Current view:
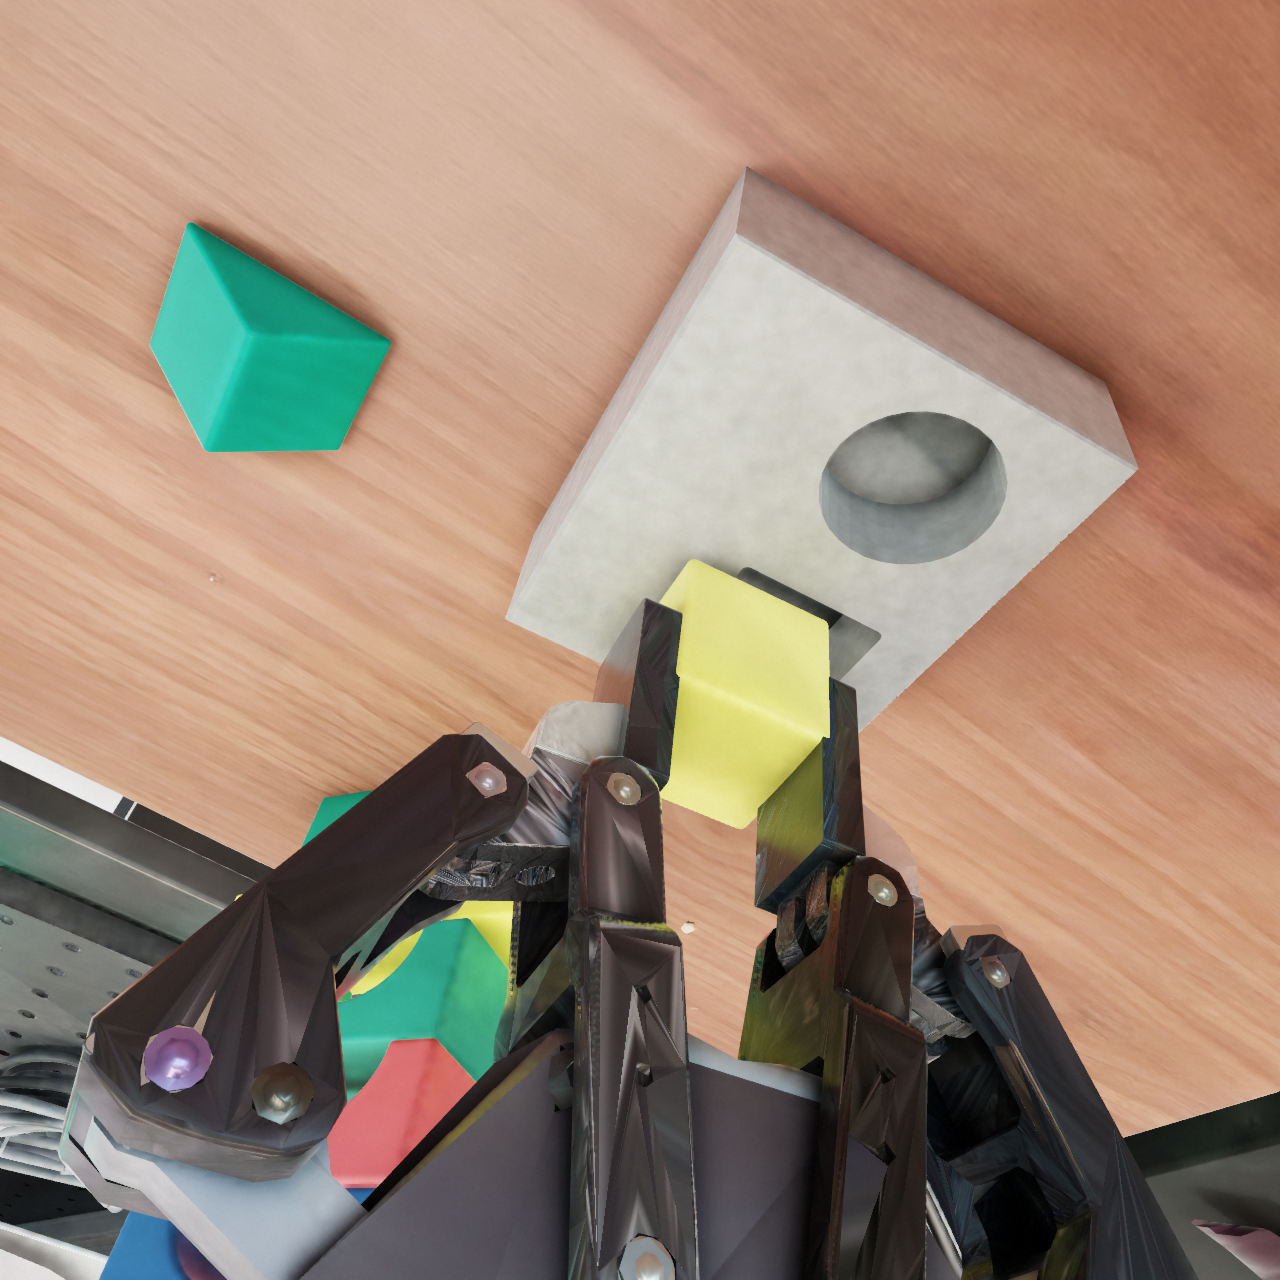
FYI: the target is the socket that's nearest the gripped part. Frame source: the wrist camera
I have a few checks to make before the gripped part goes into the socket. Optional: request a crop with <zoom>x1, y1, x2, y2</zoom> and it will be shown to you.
<zoom>430, 320, 970, 860</zoom>
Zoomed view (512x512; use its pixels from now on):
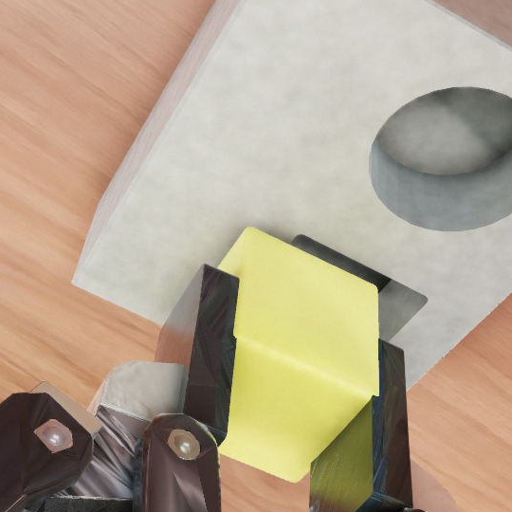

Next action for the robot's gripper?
Shift the gripped part 9.3 mm right and 4.0 mm farther from the camera. Then slide it straight in.

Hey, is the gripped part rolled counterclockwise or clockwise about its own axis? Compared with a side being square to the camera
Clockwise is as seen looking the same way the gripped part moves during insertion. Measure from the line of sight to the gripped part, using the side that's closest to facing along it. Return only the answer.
clockwise

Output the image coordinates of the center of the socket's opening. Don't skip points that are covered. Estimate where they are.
(323, 314)

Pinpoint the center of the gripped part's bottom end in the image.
(276, 302)

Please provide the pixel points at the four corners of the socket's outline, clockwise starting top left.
(298, 231), (430, 298), (344, 386), (221, 328)

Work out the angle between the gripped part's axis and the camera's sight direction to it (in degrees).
43 degrees

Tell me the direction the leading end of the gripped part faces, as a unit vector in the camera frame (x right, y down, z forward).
[0.12, -0.68, 0.73]

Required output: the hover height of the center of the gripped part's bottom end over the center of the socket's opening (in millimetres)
1.9 mm

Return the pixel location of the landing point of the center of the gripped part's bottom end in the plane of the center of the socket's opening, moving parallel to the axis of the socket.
(277, 295)

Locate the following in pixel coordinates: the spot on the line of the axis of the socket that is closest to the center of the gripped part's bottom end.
(322, 320)
